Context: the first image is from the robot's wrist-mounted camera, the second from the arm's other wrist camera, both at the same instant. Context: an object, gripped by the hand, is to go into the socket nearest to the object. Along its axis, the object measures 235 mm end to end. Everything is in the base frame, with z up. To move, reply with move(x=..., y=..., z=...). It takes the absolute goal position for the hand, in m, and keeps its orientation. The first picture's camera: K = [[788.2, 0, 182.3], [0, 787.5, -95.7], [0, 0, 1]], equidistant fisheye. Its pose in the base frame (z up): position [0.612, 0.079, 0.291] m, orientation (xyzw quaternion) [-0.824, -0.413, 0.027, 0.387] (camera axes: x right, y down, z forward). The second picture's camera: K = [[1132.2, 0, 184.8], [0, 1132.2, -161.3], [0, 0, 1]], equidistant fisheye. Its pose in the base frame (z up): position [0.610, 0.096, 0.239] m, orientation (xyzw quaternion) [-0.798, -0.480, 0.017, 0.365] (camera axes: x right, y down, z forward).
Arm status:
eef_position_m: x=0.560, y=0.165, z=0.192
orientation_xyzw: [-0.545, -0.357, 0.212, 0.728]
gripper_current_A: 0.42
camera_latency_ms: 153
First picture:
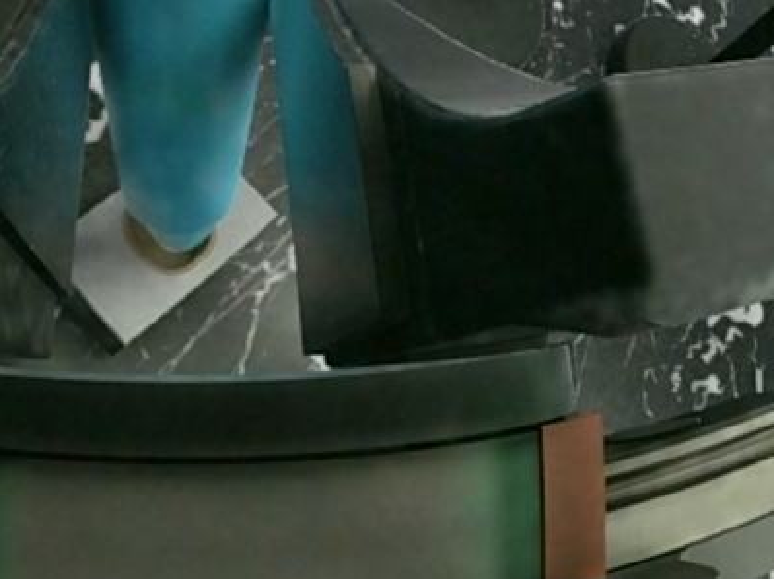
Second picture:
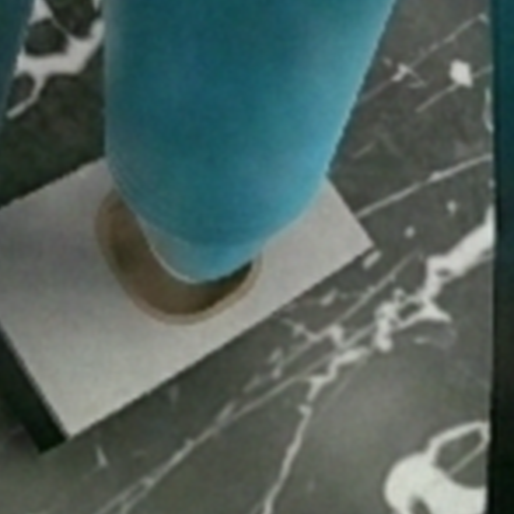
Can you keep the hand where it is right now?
move(x=0.560, y=0.165, z=0.192)

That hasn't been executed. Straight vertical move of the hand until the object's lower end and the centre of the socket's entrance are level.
move(x=0.560, y=0.165, z=0.182)
